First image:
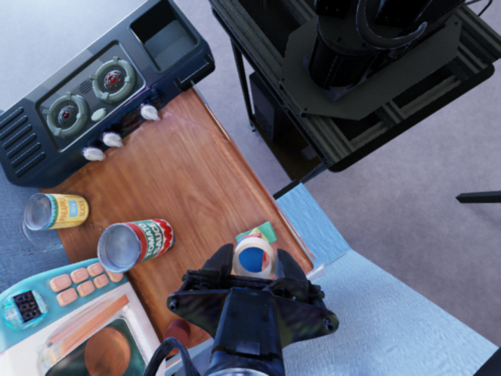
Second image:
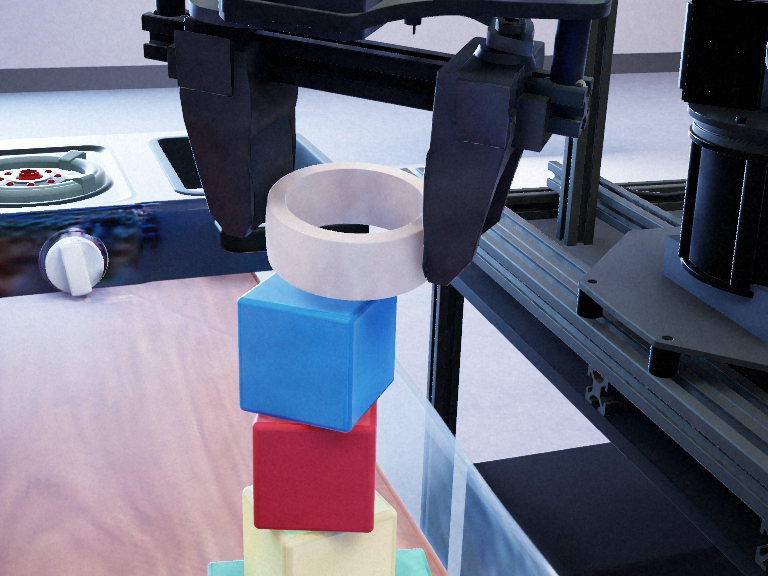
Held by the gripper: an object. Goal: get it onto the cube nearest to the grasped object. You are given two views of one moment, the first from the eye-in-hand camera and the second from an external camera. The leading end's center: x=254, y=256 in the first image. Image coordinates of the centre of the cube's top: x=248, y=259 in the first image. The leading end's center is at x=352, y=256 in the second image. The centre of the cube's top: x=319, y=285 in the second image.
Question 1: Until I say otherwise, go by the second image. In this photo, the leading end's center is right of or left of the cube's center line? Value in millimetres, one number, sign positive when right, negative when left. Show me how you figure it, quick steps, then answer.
Leading end at x=352, y=256, cube at x=319, y=285
Gap along the axis ≈ 6.7 mm
Pushed straight on, it lands at x=352, y=282
Its miss has a component of 32.3 px right
Scale that way ≈ 4.23 px/mm
Offset = 32.3 / 4.23 = 7.6 mm
So: 7.6

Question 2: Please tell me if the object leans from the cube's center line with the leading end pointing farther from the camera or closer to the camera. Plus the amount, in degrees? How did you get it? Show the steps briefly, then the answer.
Leading end at x=352, y=256
10 mm back along its center line: x=354, y=218
If it were straight, that would be at x=353, y=215
The difference has a component of 2.1 px closer to the camera
At about 1.28 px/mm, that's 2.1 / 1.28 = 1.6 mm
Its rear end leans asin(1.6 / 10) = 9° that way, so its leading end points farther from the camera
So: farther, 9 degrees

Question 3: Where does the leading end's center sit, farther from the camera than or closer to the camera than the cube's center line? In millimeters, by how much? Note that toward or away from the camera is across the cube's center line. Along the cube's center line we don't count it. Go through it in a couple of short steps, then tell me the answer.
The second image: leading end at x=352, y=256, cube at x=319, y=285
The first image: leading end at x=254, y=256, cube at x=248, y=259
Let g be the gap along the axis, d the offset away from the second image's camera, and s the offset to the right in the second image
s ≈ 7.6 mm
In the second image it looks 7.0 mm out along the axis: 0.93 g + 0.36 d - 0.01 s = 7.0
In the first image it looks -4.2 mm out along the axis: 0.32 g - 0.74 d - 0.6 s = -4.2
Solving: g = 6.7 mm, d = 2.4 mm
So: farther, 2.4 mm

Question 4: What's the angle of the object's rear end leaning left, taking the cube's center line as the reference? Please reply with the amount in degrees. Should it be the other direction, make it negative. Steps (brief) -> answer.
Leading end at x=352, y=256
10 mm back along its center line: x=354, y=218
If it were straight, that would be at x=353, y=215
The difference has a component of 0.6 px right
At about 4.32 px/mm, that's 0.6 / 4.32 = 0.1 mm
Its rear end leans asin(0.1 / 10) = 1° that way, so its leading end points left
So: -1
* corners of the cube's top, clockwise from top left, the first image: x=237, y=242, x=263, y=246, x=261, y=276, x=233, y=272
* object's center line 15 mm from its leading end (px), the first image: x=254, y=264
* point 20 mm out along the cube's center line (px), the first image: x=246, y=266
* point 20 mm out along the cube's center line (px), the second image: x=320, y=204
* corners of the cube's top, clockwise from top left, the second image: x=234, y=297, x=292, y=257, x=400, y=274, x=351, y=318
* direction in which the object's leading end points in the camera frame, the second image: [-0.05, 0.86, 0.51]
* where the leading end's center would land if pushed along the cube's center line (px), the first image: x=255, y=254

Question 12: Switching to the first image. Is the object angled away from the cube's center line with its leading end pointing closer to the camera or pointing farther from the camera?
closer

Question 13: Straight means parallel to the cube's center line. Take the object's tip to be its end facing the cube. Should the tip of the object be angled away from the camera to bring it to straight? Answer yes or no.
yes
